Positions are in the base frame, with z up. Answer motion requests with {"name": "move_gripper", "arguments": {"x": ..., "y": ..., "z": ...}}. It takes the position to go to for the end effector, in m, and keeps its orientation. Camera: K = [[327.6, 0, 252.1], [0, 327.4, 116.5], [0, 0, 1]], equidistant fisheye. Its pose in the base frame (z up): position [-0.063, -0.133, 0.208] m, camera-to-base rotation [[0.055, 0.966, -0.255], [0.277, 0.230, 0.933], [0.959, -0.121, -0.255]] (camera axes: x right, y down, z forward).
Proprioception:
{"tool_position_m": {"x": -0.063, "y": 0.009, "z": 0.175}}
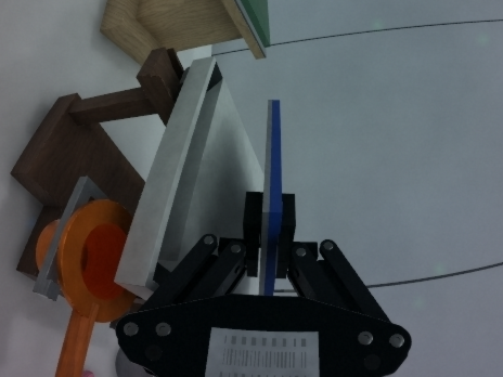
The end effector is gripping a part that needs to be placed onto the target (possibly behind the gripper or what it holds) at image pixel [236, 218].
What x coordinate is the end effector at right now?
-0.063
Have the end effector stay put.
{"name": "move_gripper", "arguments": {"x": -0.063, "y": 0.009, "z": 0.175}}
